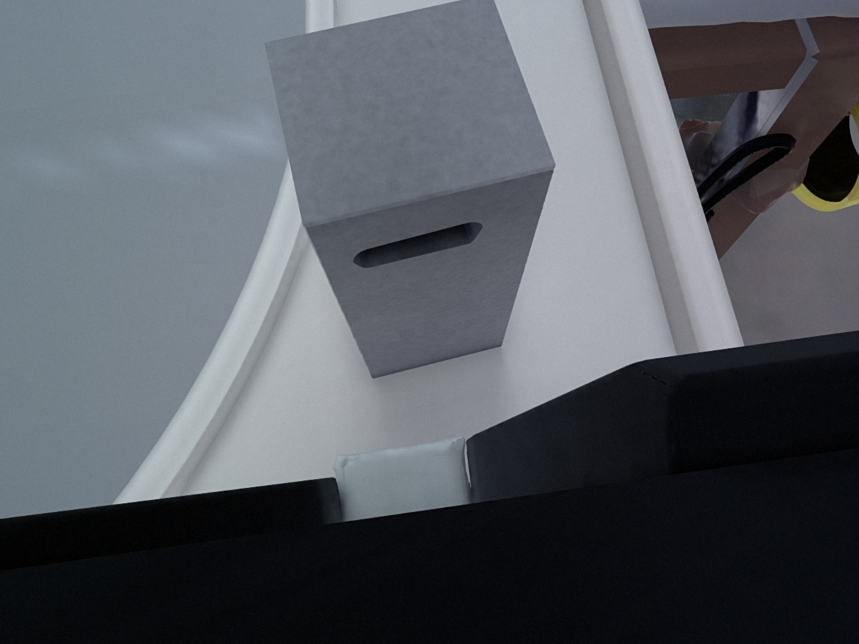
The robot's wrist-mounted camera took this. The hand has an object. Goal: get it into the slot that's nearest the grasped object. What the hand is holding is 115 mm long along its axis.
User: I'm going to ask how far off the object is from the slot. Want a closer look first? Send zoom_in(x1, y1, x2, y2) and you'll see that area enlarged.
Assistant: zoom_in(110, 180, 510, 580)
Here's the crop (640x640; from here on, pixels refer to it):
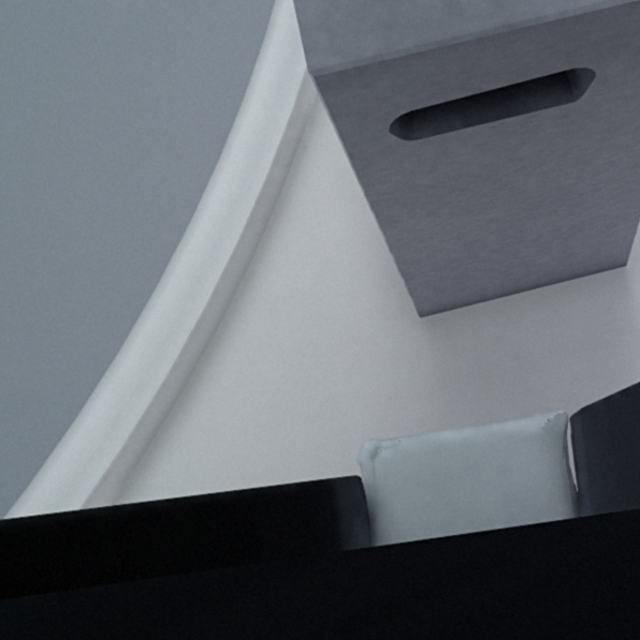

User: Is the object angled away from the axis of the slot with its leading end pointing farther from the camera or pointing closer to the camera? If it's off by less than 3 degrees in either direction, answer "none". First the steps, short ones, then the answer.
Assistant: If it were straight, the object would be seen about 81° from end-on
It's seen about 77° from end-on
Its tail end leans 81 - 77 = 4° closer to the camera, so its leading end points farther from the camera
=> farther

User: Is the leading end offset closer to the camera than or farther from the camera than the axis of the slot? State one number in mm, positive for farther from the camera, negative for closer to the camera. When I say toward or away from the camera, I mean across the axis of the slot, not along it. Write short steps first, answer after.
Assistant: Leading end at (461, 422), slot at (492, 105)
Gap along the axis ≈ 33.7 mm
Pushed straight in, it lands at (394, 139)
Its miss has a component of 9.3 px farther from the camera
Scale that way ≈ 3.78 px/mm
Offset = 9.3 / 3.78 = 2.5 mm
=> 2.5

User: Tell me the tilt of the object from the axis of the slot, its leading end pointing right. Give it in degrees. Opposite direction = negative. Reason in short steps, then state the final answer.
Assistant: Leading end at (461, 422)
10 mm back along its center line: (472, 520)
If it were straight, that would be at (484, 518)
The difference has a component of 10.9 px left
At about 9.9 px/mm, that's 10.9 / 9.9 = 1.1 mm
Its tail end leans asin(1.1 / 10) = 6° that way, so its leading end points right
=> 6
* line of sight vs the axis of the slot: 64 degrees
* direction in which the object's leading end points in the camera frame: [-0.13, -0.91, 0.40]
